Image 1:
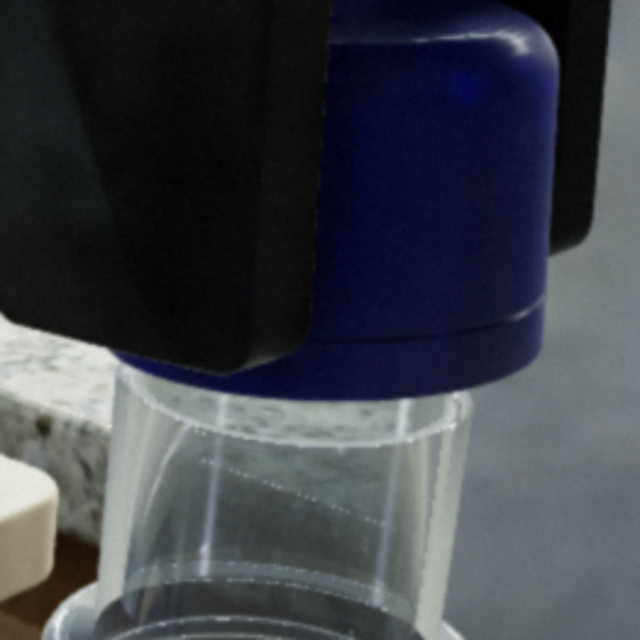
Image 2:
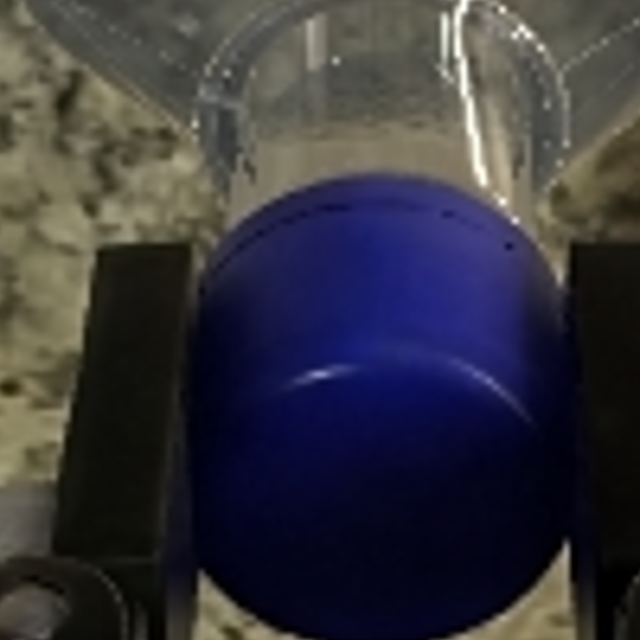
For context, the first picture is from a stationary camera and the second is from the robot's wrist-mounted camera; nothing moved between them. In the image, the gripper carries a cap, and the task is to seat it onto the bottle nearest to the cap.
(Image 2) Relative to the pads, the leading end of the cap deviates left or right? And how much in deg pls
0°
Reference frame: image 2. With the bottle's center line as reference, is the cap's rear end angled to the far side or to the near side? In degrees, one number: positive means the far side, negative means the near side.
-5
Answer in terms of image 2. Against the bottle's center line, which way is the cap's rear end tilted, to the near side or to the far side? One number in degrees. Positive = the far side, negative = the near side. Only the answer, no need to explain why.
-5
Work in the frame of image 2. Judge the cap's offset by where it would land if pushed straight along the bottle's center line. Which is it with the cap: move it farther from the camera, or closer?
Move it closer to the camera, 1.9 mm.
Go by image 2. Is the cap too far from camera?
Yes
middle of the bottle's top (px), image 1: (293, 387)
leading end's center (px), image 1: (318, 338)
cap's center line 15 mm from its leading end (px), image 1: (328, 121)
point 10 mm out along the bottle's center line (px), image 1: (309, 249)
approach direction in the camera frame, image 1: [-0.06, 0.89, 0.44]
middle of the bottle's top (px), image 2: (382, 282)
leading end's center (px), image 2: (377, 335)
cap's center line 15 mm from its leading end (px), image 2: (375, 454)
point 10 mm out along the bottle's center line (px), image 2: (383, 365)
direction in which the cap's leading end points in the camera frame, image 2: [-0.02, -0.52, 0.85]
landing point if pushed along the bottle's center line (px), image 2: (377, 300)
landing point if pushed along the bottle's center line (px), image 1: (311, 395)
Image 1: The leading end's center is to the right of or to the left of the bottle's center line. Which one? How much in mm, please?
1.3 mm right
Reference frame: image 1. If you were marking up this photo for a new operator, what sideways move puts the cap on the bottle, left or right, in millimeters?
Left, 1.3 mm
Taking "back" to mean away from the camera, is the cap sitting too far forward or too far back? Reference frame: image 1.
too far forward
